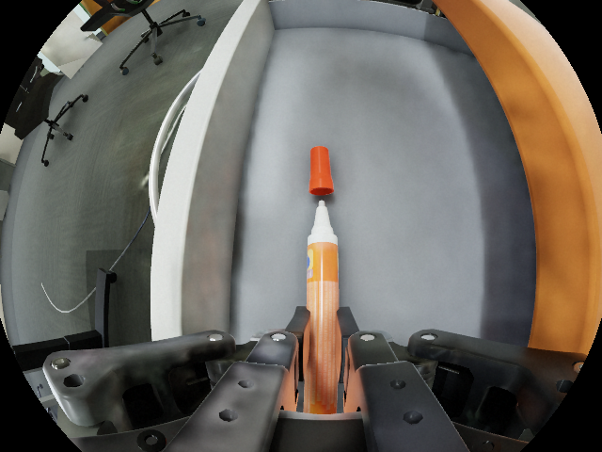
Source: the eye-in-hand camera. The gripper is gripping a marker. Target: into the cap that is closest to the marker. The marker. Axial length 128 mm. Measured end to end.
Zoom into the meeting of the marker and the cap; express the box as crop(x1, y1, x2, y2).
crop(290, 180, 390, 280)
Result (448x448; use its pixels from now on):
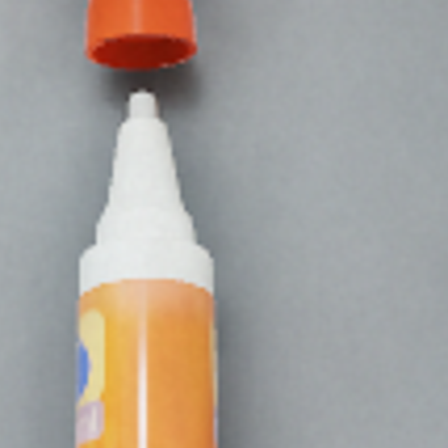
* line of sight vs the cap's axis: 71°

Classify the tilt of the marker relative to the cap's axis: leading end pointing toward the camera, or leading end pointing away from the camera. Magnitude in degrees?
16° away
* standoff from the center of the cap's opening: 4.4 mm
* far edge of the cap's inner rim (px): (142, 68)
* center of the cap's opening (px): (141, 52)

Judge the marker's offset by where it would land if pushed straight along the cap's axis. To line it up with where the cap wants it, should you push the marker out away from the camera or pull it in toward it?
Pull in

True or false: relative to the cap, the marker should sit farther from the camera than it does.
False
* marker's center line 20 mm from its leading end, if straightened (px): (148, 247)
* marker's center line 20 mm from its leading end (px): (145, 235)
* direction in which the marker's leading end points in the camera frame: [0.03, -0.90, 0.44]
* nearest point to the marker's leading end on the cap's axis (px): (143, 85)
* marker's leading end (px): (142, 95)
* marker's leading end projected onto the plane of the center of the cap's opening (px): (141, 63)
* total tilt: 16°
